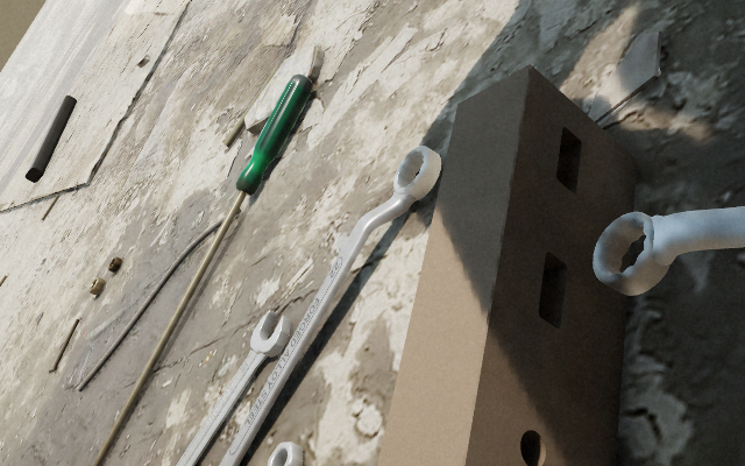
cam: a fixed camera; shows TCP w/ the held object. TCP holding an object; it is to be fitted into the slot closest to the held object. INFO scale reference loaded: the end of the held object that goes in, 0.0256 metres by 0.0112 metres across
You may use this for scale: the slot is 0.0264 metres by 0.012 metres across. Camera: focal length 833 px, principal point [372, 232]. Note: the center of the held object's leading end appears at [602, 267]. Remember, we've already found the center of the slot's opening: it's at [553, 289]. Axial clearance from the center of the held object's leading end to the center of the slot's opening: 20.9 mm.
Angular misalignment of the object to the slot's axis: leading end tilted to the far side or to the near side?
Far side

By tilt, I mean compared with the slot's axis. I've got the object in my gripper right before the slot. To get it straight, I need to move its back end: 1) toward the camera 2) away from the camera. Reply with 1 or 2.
2

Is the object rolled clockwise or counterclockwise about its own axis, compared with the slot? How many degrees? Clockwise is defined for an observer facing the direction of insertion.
Counterclockwise, 2 degrees

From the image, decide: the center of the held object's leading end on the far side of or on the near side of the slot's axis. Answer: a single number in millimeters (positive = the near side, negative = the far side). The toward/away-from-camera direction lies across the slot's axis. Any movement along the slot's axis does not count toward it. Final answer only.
-1

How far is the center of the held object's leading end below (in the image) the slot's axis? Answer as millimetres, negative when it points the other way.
-2

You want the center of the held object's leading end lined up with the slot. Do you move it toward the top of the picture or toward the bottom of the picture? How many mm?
Down, 2 mm

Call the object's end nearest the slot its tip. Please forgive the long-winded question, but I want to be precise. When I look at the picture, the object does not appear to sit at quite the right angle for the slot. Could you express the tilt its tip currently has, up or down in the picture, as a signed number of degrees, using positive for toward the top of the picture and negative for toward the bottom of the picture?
-7°

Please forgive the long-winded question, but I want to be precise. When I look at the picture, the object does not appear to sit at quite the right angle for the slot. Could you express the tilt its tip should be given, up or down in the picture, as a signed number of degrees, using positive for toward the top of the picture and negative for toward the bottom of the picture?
+7°
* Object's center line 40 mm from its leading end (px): [705, 220]
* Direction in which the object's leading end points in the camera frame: [-0.56, 0.38, 0.73]
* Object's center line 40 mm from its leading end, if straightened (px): [714, 234]
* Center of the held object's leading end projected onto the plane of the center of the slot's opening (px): [552, 282]
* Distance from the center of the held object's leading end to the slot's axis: 3 mm
